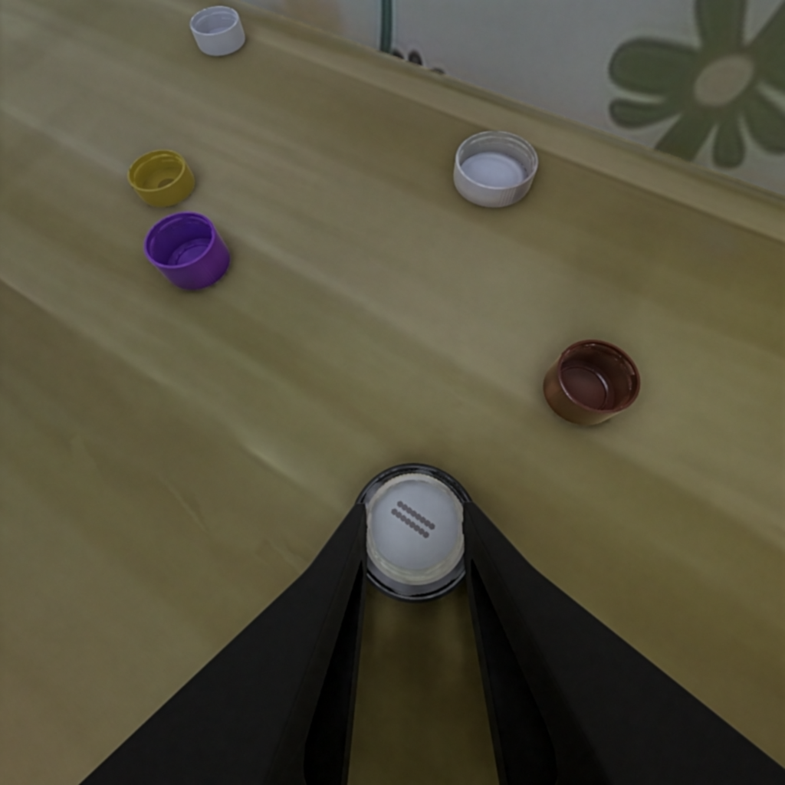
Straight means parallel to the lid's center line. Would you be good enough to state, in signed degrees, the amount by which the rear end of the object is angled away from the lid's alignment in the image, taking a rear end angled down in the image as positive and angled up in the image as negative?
+12°
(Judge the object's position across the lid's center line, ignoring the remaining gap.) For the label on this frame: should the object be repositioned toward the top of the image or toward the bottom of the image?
Bottom
